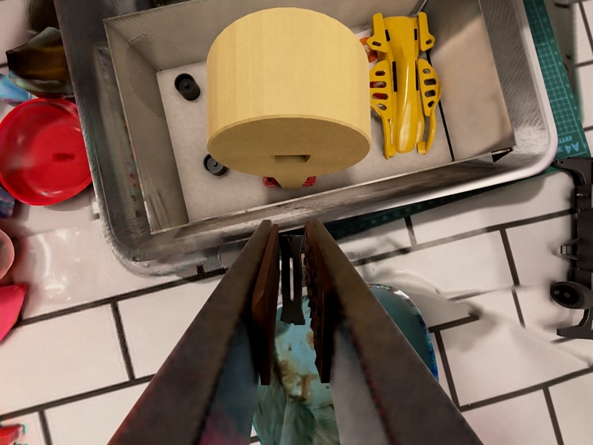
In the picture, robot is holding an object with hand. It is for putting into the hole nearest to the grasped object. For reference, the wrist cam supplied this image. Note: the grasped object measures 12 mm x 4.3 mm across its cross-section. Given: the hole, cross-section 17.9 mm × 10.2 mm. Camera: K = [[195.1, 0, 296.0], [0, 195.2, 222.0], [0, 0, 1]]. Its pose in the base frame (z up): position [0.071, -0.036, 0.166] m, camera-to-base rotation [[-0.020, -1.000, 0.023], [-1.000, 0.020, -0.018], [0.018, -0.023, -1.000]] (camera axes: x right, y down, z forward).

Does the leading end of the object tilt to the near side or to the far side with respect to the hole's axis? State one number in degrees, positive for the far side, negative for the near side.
-1

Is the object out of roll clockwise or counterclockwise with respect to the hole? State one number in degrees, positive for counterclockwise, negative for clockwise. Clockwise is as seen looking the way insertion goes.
21

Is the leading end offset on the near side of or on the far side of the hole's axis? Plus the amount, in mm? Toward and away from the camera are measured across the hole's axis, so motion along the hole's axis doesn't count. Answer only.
far side, 0.4 mm

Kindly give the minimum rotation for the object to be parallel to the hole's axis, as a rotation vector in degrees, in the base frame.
[0, 1, 0]

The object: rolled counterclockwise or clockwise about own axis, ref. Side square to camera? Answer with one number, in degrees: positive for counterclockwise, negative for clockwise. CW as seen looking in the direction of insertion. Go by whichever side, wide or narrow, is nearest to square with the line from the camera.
22

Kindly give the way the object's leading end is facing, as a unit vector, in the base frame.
[1.00, 0.00, 0.02]

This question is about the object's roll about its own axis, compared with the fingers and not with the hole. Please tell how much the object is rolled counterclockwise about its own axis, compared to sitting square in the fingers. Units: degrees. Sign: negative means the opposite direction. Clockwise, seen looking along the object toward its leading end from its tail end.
22

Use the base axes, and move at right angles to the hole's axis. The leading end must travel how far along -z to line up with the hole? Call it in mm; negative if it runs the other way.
-0.4

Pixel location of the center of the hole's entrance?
(290, 159)

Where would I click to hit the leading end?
(292, 234)

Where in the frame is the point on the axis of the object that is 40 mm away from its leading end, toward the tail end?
(293, 322)

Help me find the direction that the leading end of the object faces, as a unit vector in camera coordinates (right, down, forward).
[-0.02, -1.00, 0.00]

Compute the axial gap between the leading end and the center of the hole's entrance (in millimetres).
34.6 mm

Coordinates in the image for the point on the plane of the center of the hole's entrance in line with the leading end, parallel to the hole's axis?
(290, 159)

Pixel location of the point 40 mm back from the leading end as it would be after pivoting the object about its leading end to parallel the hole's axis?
(293, 323)
